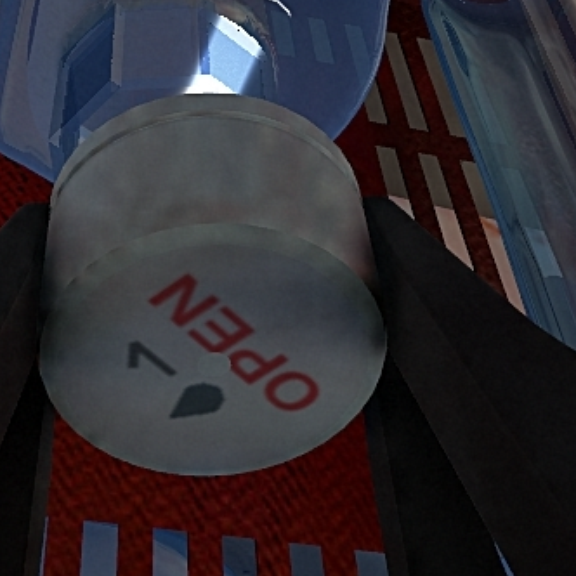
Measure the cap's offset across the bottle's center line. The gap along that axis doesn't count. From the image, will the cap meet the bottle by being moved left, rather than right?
Yes
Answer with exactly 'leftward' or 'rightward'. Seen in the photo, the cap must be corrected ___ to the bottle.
leftward
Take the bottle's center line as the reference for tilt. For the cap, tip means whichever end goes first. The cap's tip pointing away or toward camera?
away
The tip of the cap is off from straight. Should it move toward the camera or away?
toward
